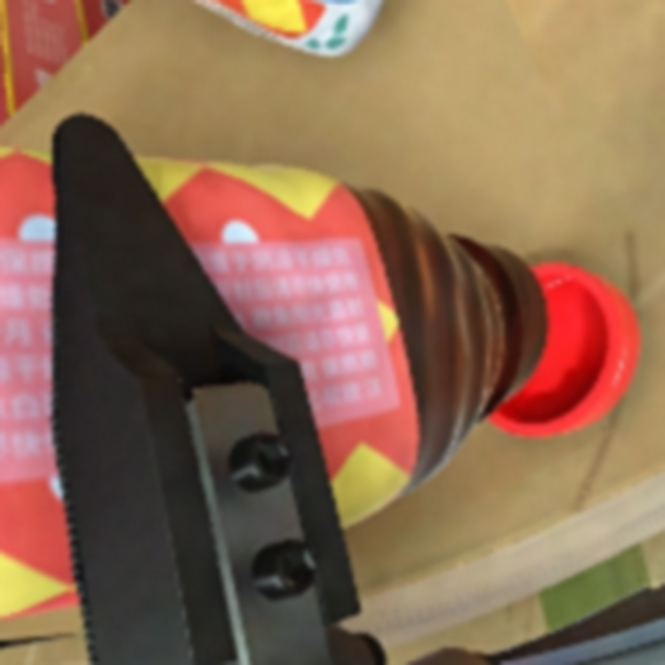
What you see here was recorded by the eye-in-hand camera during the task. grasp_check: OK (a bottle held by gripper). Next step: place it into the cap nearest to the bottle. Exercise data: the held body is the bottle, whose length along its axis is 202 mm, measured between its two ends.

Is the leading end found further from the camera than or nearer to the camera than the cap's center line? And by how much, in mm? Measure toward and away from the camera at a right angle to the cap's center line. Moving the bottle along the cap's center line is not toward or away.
Further, 1 mm
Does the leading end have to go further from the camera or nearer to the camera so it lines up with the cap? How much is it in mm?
Nearer, 1 mm
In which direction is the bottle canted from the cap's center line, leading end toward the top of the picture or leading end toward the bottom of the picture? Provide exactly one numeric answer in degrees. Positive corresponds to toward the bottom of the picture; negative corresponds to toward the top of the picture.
-12
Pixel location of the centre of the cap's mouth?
(539, 349)
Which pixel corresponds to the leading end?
(475, 326)
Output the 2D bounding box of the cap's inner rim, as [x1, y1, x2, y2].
[474, 275, 608, 423]
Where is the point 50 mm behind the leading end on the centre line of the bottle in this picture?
(314, 359)
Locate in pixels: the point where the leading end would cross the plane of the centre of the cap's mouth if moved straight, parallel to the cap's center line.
(540, 336)
